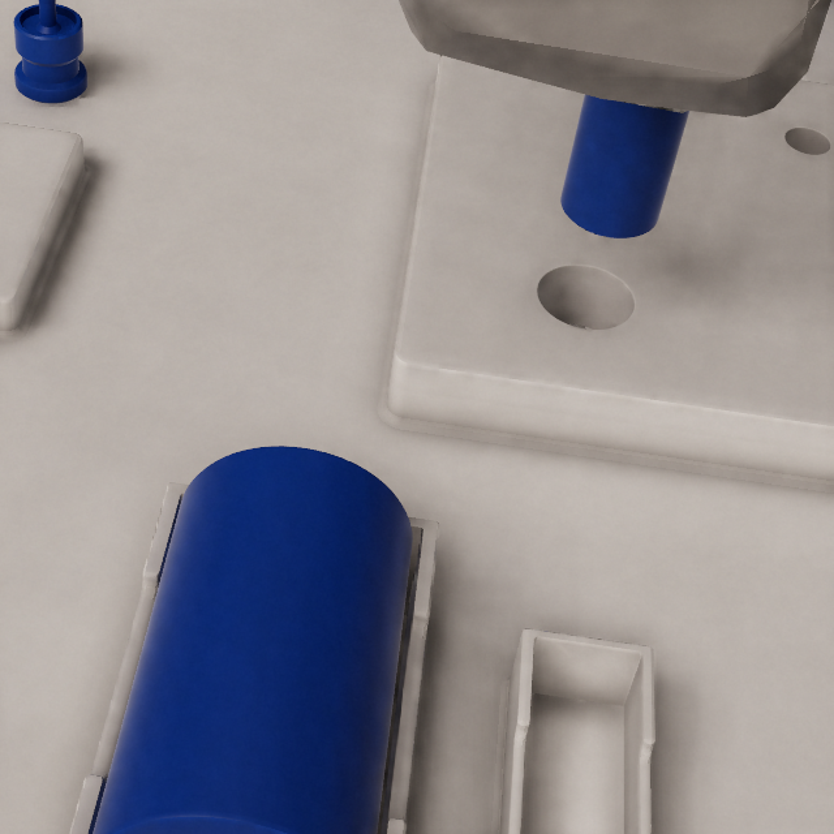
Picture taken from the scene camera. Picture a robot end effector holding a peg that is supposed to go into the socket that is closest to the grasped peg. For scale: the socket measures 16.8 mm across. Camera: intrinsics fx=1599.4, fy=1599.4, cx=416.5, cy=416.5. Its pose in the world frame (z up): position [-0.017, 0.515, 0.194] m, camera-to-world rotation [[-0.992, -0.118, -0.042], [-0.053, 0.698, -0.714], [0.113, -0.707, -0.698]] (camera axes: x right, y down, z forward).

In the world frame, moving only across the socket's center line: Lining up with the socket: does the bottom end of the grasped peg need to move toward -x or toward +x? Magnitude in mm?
-x, 0.3 mm

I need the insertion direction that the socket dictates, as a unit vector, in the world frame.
[0.00, 0.00, -1.00]

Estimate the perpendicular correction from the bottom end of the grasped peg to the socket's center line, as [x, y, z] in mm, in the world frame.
[-0.3, -2.9, 0.0]

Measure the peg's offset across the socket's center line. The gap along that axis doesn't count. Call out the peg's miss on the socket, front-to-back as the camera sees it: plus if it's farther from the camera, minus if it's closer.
-2.9 mm

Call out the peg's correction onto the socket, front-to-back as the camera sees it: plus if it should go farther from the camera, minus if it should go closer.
+2.9 mm

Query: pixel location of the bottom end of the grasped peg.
[609, 209]

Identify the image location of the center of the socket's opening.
[586, 296]

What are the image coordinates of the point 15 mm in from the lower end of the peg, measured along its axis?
[629, 132]

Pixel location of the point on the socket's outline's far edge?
[593, 266]

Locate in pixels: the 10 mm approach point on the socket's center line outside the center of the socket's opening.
[597, 250]

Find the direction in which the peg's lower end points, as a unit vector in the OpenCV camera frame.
[-0.12, 0.70, 0.70]

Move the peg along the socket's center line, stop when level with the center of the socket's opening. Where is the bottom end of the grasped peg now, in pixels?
[585, 306]

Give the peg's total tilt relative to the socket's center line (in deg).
1°
